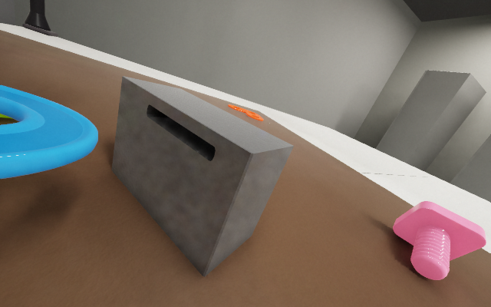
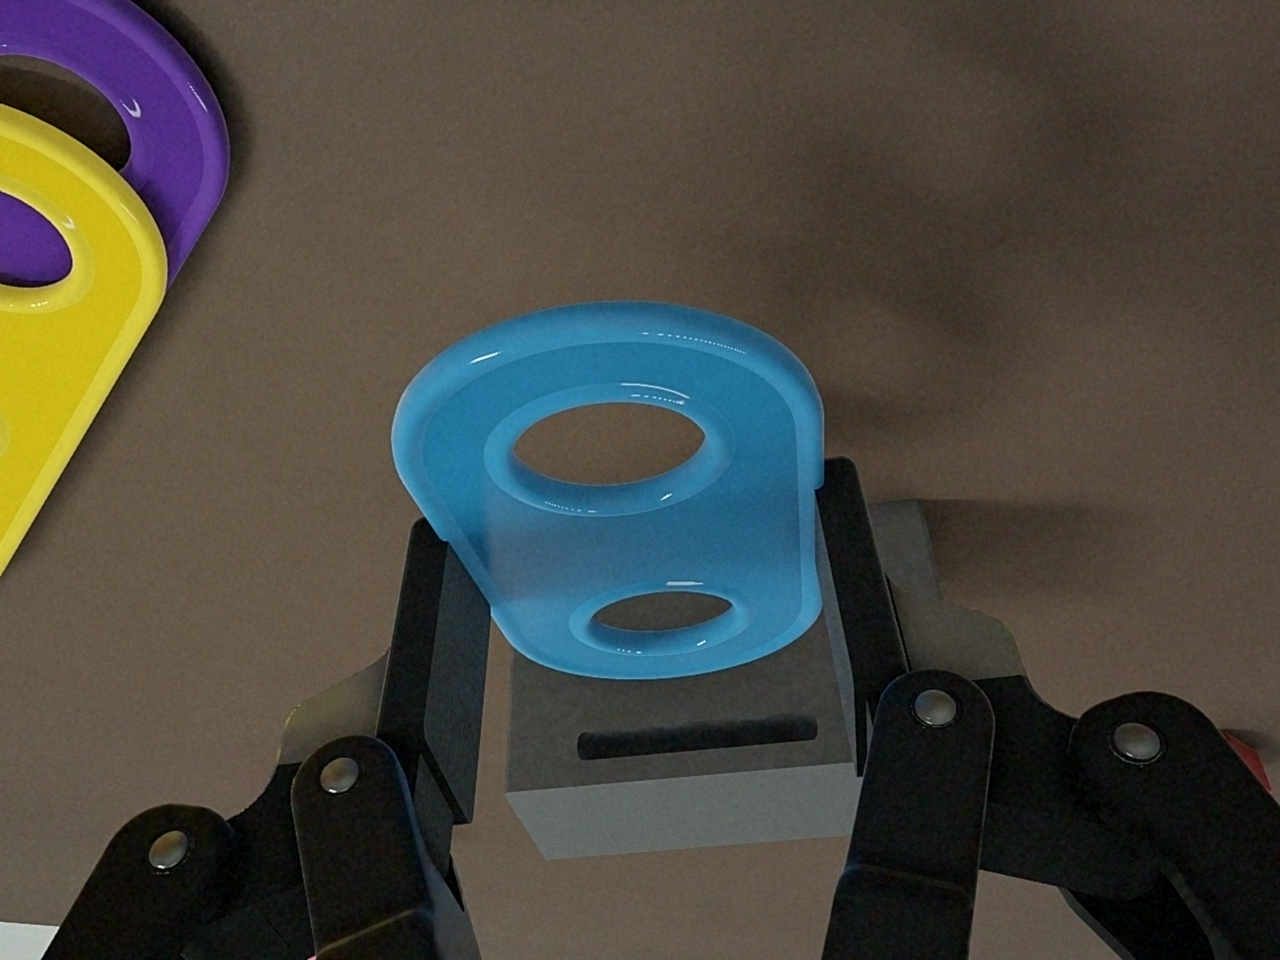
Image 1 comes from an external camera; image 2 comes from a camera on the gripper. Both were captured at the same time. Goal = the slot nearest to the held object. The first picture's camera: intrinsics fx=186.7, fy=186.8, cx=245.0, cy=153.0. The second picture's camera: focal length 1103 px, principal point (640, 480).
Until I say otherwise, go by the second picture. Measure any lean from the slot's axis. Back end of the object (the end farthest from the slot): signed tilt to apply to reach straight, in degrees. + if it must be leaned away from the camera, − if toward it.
8°
